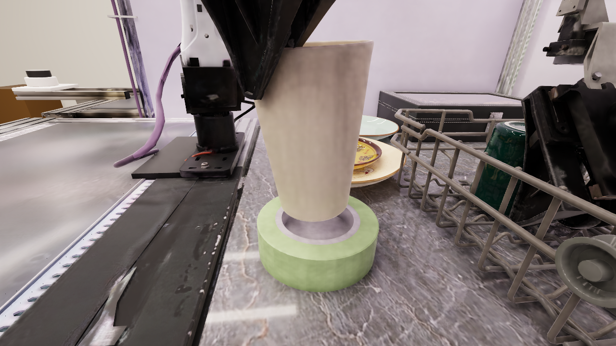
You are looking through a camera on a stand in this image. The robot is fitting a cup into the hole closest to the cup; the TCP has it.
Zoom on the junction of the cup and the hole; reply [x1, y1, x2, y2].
[190, 40, 460, 310]
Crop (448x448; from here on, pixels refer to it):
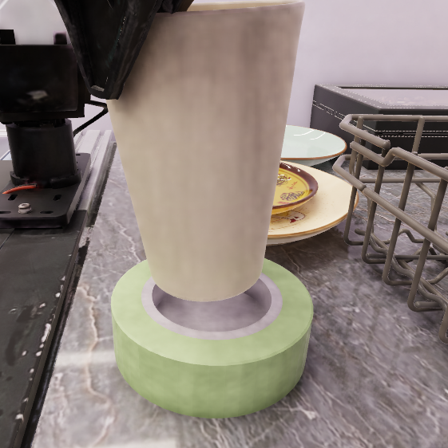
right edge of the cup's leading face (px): (260, 268)
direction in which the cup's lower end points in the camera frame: [0.05, 0.88, 0.48]
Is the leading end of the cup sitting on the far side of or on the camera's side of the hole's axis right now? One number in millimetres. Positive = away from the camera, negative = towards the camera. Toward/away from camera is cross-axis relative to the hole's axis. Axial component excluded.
7.6
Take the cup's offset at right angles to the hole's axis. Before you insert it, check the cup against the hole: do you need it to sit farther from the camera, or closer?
Closer
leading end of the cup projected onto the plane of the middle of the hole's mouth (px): (205, 285)
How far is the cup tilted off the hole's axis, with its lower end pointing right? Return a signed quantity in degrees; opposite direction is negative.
4
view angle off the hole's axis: 56°
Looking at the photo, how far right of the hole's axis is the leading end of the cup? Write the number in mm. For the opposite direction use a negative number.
-3.5
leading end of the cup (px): (206, 268)
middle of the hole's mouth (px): (211, 293)
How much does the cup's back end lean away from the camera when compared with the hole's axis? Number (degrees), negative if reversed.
-4
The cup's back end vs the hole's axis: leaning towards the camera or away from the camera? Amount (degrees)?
towards, 4°
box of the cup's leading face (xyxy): [151, 240, 261, 303]
